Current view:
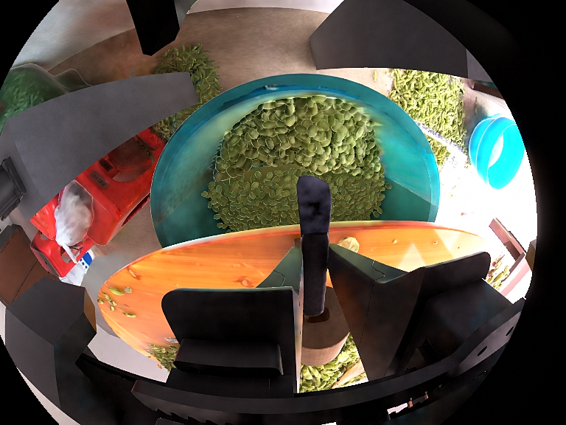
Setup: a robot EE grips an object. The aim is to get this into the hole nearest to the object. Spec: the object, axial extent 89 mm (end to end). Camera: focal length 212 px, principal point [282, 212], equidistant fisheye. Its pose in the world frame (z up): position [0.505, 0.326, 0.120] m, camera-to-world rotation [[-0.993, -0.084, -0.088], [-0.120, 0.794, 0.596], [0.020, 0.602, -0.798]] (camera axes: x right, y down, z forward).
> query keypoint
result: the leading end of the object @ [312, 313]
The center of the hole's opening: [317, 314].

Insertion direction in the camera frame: [0.09, 0.79, 0.60]
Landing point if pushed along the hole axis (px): [312, 315]
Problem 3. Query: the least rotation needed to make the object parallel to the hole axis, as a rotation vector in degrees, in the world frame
[-13, -3, 2]
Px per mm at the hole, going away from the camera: 1.3
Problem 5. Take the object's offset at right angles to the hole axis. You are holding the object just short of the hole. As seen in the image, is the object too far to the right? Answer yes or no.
No
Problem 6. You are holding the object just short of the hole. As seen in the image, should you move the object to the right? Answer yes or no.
Yes
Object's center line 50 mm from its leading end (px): [315, 251]
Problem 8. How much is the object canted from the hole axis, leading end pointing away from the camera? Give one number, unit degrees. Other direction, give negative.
-14
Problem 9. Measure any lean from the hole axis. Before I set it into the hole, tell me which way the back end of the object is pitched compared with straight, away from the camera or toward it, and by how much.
Away from the camera by 14°
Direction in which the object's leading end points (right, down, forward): [0.05, 0.91, 0.40]
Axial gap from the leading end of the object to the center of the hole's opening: 3 mm
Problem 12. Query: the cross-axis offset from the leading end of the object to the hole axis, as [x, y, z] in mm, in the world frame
[-3.2, -0.7, -0.1]
